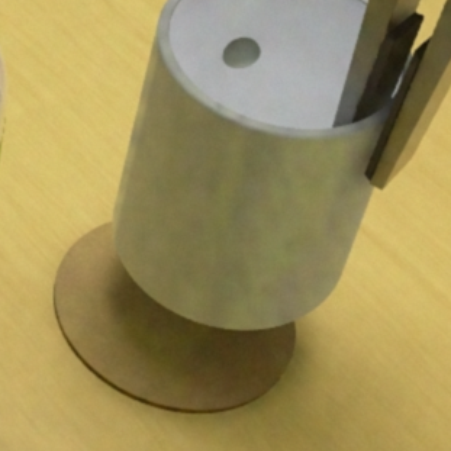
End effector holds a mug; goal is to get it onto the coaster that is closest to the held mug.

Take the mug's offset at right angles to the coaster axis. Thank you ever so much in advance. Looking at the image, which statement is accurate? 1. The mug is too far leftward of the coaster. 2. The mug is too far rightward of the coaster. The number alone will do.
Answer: 2
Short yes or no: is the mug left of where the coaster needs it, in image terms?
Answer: No
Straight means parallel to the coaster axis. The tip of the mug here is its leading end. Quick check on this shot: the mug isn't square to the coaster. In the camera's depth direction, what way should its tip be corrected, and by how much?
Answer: Toward the camera, 7°
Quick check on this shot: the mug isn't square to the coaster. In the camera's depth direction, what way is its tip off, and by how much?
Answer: Away from the camera, 7°
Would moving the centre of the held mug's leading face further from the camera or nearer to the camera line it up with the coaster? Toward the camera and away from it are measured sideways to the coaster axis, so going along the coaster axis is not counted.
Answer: nearer
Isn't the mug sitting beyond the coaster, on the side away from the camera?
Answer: Yes
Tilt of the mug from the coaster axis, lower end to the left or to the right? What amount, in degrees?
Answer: right, 5 degrees
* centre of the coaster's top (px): x=177, y=305
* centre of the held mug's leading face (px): x=228, y=234
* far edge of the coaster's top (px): x=211, y=227
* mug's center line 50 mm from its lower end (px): x=258, y=138
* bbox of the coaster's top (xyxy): [55, 215, 295, 409]
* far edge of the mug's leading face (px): x=260, y=157
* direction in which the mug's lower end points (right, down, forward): [-0.11, 0.53, 0.84]
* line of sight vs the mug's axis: 41 degrees
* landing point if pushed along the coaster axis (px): x=200, y=299
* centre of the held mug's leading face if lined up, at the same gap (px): x=204, y=239
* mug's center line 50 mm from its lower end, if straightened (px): x=273, y=131
